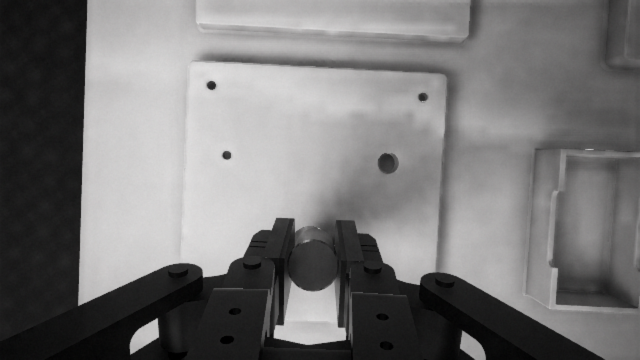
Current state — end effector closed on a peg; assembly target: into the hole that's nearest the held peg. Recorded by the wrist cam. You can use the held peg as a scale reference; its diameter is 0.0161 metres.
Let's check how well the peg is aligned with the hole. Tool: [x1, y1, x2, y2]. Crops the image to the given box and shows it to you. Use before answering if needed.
[270, 220, 370, 320]
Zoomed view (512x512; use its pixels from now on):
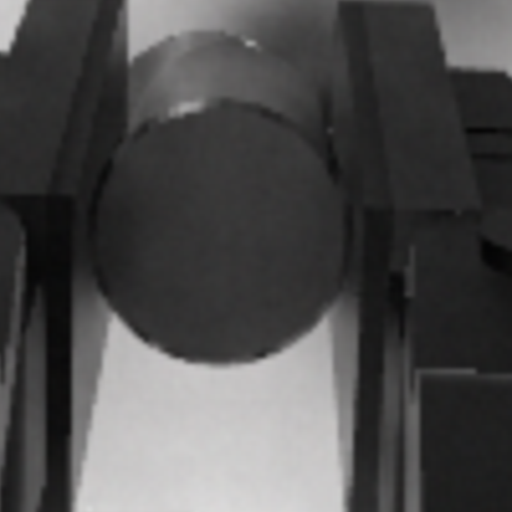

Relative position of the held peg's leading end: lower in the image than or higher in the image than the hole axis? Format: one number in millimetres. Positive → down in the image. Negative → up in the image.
-0.2

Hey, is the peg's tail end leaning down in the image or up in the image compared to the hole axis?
up
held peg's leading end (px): (228, 139)
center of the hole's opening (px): (204, 134)
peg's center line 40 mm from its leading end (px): (221, 211)
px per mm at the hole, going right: 11.9
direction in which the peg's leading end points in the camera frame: [0.00, 0.04, 1.00]
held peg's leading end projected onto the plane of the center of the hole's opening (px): (228, 132)
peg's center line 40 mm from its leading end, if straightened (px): (224, 261)
